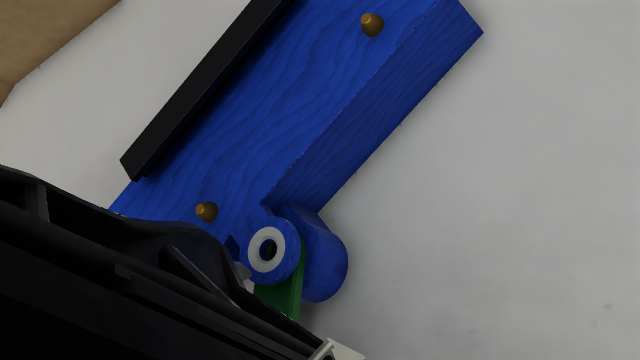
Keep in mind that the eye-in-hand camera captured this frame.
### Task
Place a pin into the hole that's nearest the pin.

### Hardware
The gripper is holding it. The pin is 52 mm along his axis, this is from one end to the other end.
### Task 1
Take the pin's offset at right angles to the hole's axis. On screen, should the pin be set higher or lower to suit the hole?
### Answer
higher

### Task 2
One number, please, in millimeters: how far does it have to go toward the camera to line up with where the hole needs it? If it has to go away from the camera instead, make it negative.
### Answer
-2.4 mm

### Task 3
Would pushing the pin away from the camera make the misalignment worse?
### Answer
No
